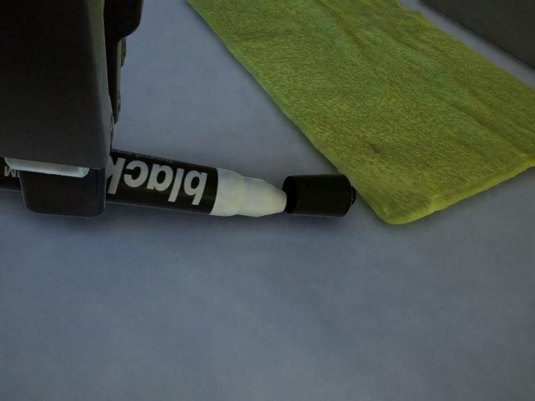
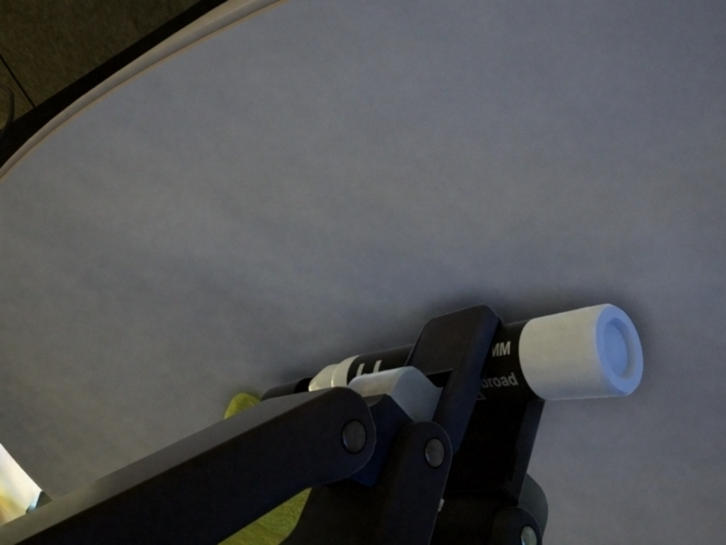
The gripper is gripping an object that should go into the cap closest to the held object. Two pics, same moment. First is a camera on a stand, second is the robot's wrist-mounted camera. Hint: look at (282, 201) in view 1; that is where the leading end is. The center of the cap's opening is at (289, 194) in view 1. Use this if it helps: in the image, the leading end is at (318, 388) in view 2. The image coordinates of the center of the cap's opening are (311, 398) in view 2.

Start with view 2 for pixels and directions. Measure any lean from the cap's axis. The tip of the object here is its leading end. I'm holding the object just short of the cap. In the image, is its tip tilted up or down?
Up

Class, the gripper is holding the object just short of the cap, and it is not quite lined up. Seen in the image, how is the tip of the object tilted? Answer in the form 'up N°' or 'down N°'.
up 8°

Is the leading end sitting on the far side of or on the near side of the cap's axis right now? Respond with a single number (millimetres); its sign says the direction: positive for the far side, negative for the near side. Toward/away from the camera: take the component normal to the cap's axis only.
2

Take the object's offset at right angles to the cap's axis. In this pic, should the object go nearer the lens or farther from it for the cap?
Nearer

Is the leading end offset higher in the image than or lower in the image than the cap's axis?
Higher

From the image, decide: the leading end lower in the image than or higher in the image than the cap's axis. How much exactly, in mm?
2 mm higher
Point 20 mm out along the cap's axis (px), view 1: (240, 194)
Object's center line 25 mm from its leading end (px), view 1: (220, 192)
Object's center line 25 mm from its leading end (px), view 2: (362, 382)
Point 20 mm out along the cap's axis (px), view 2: (344, 386)
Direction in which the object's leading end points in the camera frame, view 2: [-0.61, 0.23, 0.76]
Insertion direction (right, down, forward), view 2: [-0.58, 0.36, 0.73]
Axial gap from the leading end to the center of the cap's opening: 2 mm
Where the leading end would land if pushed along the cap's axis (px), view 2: (315, 389)
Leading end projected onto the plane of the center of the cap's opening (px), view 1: (287, 201)

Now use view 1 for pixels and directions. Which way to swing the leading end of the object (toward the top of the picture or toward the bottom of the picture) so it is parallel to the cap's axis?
Up

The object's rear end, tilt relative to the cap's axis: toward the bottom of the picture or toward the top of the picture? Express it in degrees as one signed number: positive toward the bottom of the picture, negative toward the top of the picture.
-8
